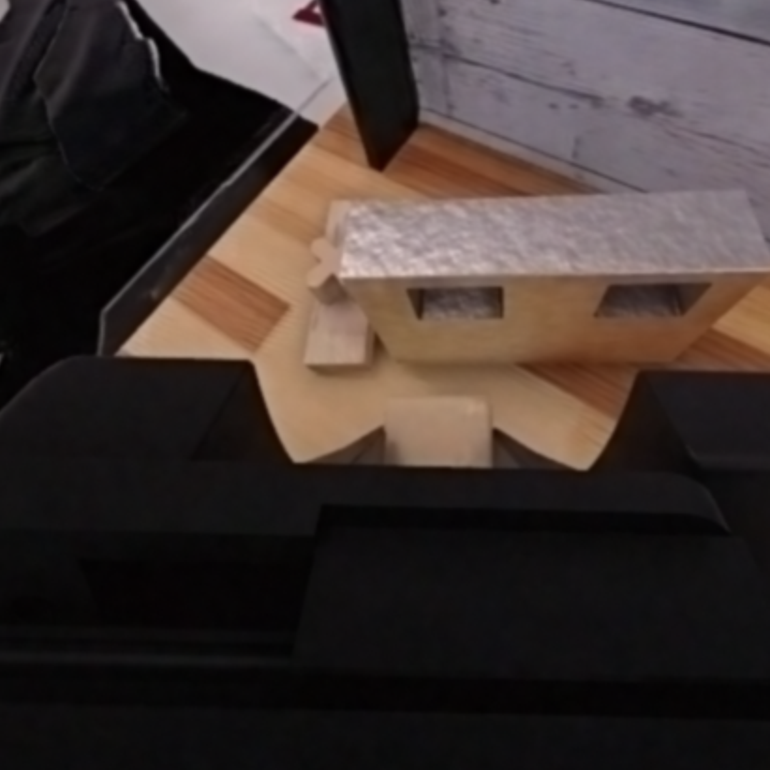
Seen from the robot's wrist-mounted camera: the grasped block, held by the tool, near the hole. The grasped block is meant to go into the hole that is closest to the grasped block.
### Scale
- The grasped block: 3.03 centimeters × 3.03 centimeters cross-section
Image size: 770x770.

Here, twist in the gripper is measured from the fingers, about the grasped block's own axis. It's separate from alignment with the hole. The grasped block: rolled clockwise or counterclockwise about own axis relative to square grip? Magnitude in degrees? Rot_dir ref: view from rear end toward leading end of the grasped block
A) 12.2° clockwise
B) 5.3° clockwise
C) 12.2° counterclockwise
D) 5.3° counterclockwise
D
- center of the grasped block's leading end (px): (442, 404)
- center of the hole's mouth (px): (457, 304)
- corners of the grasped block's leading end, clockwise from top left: (385, 393), (491, 394), (491, 413), (401, 413)
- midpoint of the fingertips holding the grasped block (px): (435, 439)
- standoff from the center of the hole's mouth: 0.0314 m
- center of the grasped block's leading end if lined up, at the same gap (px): (457, 404)
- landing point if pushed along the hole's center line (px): (443, 305)
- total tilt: 0.7°
